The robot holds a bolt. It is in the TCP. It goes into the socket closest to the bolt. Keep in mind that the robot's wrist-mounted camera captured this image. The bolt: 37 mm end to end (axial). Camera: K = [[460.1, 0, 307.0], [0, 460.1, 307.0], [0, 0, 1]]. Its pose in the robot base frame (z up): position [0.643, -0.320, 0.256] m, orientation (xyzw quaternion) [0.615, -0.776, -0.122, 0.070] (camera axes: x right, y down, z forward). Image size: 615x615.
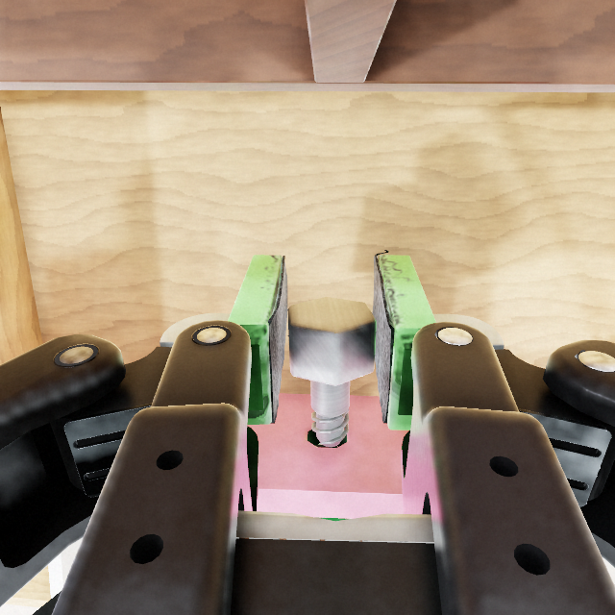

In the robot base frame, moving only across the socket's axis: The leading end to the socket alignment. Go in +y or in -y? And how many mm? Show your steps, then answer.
Move right ≈ -0.8 mm, along [-0.24, -0.97, 0.02]
Move away from the camera ≈ 9.9 mm, along [0.03, -0.03, -1.00]
y: -0.8 × -0.97 + 9.9 × -0.03 = 0.5 mm
So: +y, 0.5 mm
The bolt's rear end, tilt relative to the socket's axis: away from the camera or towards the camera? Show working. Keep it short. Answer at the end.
If it were straight, the bolt would be seen about 56° from end-on
It's seen about 53° from end-on
Its rear end leans 56 - 53 = 3° towards the camera, so its leading end points away from the camera
So: towards
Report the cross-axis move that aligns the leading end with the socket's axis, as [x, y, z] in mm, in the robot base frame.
[0.5, 0.6, -9.9]
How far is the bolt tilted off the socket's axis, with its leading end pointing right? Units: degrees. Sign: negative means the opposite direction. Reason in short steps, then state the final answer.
Leading end at (330, 441)
30 mm back along its center line: (330, 338)
If it were straight, that would be at (333, 335)
The difference has a component of 2.6 px left
At about 4.12 px/mm, that's 2.6 / 4.12 = 0.6 mm
Its rear end leans asin(0.6 / 30) = 1° that way, so its leading end points right
So: 1
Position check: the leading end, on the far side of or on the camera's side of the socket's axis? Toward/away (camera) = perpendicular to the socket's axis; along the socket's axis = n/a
camera's side
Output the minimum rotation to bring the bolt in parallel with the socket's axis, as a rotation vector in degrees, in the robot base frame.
[1, 3, -1]
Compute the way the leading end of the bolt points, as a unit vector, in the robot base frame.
[-0.97, 0.22, -0.09]
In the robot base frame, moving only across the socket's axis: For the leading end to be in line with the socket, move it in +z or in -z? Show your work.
Move right ≈ -0.8 mm, along [-0.24, -0.97, 0.02]
Move away from the camera ≈ 9.9 mm, along [0.03, -0.03, -1.00]
z: -0.8 × 0.02 + 9.9 × -1.0 = -9.9 mm
So: -z
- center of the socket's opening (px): (327, 434)
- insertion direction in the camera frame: [-0.01, 0.95, 0.31]
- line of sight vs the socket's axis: 57°
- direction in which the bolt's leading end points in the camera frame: [0.01, 0.93, 0.36]
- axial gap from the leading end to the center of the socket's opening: 4.3 mm
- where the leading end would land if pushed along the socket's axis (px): (329, 455)
